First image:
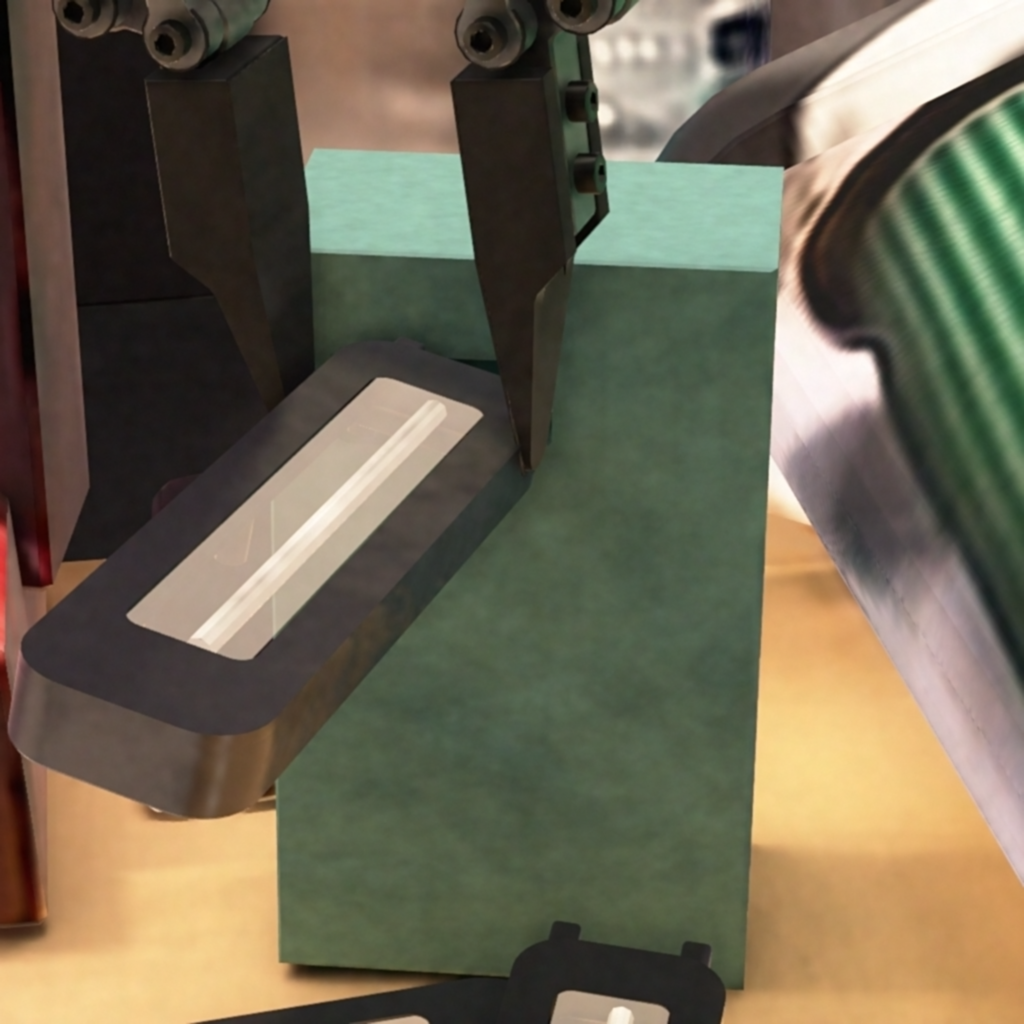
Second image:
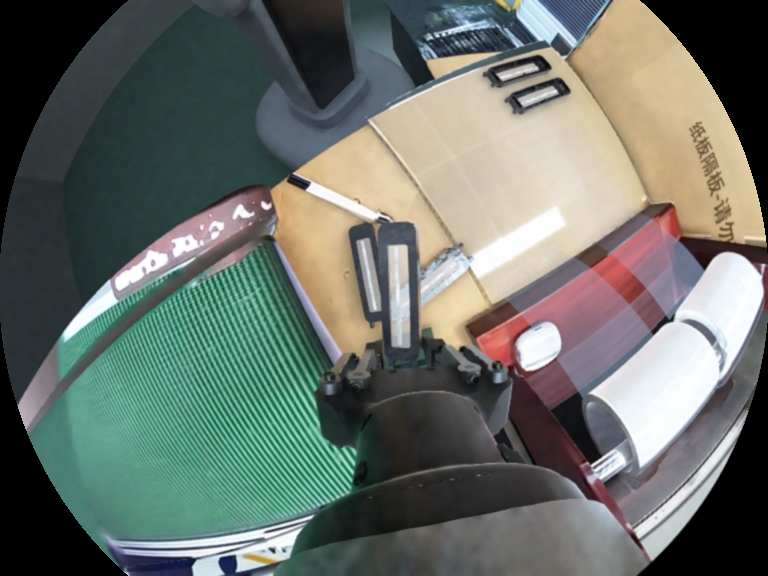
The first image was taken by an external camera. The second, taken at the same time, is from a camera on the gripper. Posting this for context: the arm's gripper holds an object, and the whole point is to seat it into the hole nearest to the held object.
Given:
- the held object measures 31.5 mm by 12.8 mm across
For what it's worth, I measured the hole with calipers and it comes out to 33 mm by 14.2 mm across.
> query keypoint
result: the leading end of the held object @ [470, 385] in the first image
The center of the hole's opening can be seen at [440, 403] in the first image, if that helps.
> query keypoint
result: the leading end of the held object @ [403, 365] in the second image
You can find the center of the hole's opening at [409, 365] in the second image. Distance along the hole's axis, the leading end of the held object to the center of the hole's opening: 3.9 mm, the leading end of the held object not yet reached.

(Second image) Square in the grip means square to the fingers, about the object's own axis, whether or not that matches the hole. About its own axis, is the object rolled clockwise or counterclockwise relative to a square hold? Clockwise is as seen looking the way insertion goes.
Clockwise
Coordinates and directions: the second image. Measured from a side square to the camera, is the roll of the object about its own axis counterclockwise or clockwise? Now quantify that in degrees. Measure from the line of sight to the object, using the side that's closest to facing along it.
Clockwise, 15 deg
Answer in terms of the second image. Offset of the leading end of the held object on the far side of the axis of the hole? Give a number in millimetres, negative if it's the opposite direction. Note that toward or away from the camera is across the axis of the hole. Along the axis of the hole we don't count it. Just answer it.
-4
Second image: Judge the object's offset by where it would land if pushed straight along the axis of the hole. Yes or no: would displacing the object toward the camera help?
No
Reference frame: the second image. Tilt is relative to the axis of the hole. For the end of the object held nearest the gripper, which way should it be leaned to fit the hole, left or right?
left
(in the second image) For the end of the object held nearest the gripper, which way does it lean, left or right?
right
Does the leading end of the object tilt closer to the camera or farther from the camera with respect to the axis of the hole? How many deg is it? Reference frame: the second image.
Farther, 2 deg
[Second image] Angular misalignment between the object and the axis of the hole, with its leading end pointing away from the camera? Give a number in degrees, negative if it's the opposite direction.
2
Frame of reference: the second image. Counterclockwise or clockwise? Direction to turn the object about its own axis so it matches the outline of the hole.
Counterclockwise
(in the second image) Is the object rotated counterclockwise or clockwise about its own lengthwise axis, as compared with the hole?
Clockwise
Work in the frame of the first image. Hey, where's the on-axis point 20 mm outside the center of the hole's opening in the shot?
[425, 454]
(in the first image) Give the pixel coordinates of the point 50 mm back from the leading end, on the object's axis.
[344, 513]
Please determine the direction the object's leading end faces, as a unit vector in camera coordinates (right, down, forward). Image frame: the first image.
[0.32, -0.37, 0.87]
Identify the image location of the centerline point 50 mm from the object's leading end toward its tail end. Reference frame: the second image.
[401, 310]
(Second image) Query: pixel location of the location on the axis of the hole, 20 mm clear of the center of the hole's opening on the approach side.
[403, 345]
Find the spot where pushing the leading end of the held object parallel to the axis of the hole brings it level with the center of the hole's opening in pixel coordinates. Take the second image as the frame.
[404, 368]
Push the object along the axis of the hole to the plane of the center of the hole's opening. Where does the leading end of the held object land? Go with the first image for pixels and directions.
[473, 375]
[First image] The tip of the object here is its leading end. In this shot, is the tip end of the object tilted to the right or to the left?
It's tilted to the right.
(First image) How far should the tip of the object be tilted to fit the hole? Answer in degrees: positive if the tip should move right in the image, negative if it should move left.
-13°
